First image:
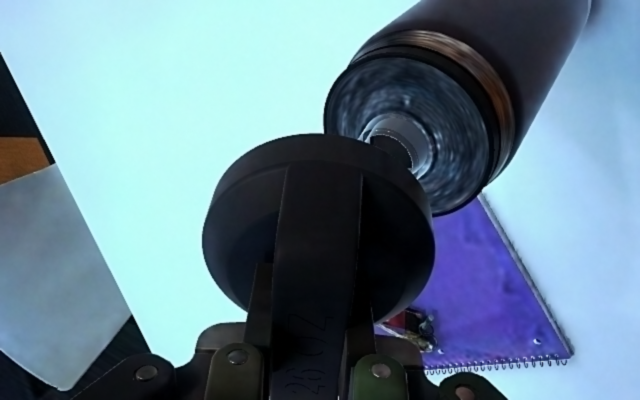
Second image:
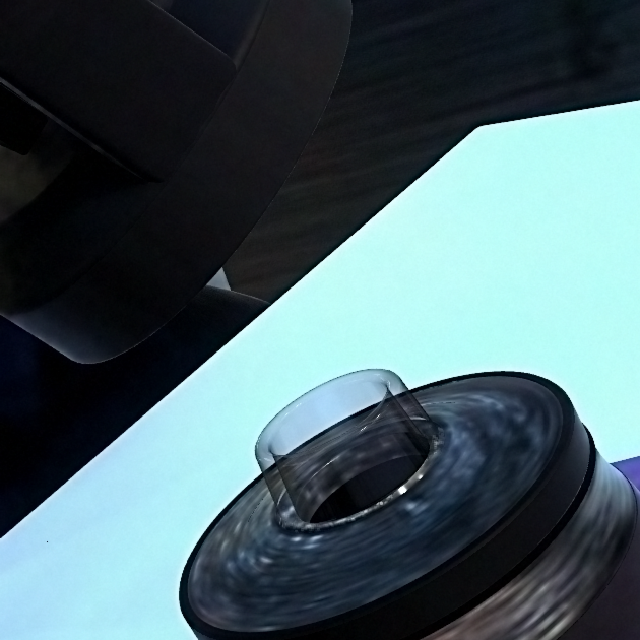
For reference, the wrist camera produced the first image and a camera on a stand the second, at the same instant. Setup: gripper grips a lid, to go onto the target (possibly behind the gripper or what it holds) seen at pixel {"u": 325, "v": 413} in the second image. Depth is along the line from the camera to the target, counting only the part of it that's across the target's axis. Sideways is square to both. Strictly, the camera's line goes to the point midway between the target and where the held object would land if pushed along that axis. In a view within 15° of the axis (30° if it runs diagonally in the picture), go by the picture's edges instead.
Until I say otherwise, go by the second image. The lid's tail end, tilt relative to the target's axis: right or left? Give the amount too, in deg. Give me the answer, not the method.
Left, 25°
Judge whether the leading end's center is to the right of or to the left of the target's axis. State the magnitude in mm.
Right, 2.2 mm
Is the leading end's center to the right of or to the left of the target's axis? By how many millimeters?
Right, 2.2 mm
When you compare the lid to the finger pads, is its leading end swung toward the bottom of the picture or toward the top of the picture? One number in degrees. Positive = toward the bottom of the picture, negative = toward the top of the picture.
2
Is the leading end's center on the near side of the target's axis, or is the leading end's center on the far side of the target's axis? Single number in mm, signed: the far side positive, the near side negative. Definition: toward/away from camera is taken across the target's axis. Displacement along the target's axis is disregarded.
2.3
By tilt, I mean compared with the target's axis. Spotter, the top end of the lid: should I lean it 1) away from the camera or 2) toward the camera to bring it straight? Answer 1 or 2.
1
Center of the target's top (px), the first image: x=384, y=161
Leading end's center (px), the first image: x=320, y=227
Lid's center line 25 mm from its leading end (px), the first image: x=314, y=280
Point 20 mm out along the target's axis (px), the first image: x=363, y=186
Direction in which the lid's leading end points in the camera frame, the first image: [0.07, -0.62, 0.78]
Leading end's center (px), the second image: x=200, y=164
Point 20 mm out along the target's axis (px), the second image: x=270, y=315
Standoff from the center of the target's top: 47.5 mm
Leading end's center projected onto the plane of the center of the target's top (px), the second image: x=334, y=402
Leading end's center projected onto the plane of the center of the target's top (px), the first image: x=378, y=162
